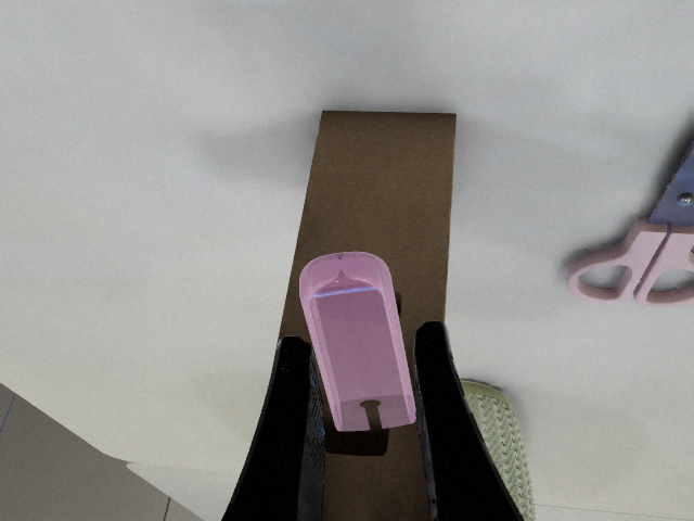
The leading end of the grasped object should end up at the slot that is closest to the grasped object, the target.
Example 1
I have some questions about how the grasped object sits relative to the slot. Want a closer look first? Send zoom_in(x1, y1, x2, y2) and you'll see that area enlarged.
zoom_in(250, 210, 540, 500)
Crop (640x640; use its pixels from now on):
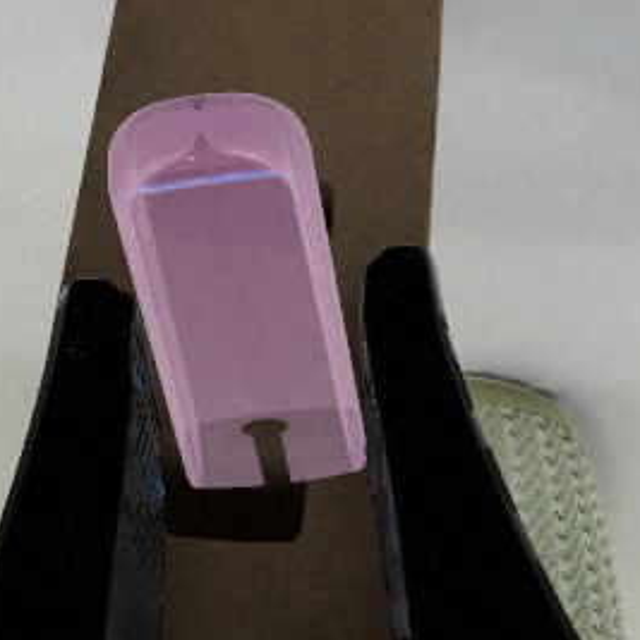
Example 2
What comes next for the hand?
Turn the grasped object 12° clockwise, as seen from its tail end. Shift the grasped object 8.1 mm left and 1.8 mm closer to the camera. Then slide it straight in.
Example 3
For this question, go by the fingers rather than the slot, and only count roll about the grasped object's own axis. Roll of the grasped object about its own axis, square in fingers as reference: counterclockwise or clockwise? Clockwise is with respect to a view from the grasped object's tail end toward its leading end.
Counterclockwise
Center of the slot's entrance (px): (205, 492)
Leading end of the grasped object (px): (274, 447)
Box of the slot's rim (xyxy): [104, 444, 306, 542]
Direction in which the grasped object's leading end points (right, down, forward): [0.10, 0.50, 0.86]
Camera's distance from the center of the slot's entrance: 16.5 cm
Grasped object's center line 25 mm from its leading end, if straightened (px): (256, 354)
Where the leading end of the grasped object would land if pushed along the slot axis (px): (276, 456)
